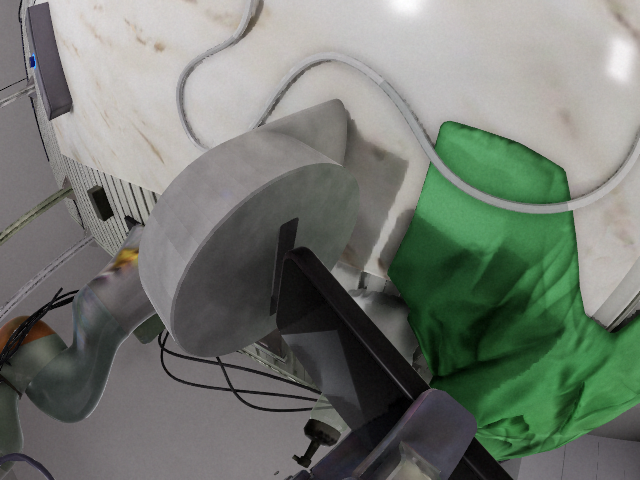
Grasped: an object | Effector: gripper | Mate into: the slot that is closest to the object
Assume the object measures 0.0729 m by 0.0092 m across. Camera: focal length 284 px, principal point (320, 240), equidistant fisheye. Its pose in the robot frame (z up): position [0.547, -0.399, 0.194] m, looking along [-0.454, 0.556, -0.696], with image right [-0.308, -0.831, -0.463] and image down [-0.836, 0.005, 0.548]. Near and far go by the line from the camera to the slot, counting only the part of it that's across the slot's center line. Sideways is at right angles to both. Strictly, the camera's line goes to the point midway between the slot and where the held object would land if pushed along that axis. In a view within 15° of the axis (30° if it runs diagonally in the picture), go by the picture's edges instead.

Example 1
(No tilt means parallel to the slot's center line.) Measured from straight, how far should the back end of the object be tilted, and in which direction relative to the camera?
4°, away from the camera
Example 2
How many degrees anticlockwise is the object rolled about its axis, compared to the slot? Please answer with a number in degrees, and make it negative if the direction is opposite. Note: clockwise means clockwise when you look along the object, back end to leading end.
+1
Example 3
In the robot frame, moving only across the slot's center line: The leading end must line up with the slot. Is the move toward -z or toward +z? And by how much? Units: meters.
-z, 0.0044 m
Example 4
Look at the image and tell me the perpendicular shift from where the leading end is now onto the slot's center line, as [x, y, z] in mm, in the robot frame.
[-0.8, -0.9, -4.4]
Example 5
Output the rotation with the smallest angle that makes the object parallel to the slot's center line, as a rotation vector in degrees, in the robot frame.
[9, -5, 1]
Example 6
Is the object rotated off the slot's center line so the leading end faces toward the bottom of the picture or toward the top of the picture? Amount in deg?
up, 9°
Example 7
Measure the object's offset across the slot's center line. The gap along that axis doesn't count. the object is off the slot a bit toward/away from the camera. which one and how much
toward, 2.4 mm
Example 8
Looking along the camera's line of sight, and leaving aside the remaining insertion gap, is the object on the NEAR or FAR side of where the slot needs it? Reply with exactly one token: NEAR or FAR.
NEAR
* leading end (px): (284, 288)
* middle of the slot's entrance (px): (281, 275)
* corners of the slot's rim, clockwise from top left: (278, 226), (299, 215), (283, 306), (269, 317)
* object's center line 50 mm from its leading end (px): (344, 368)
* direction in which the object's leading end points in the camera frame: [-0.58, -0.65, 0.49]
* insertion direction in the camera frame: [-0.71, -0.58, 0.40]
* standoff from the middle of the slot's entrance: 0.0076 m
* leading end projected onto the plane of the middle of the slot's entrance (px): (274, 279)
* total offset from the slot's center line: 0.0046 m
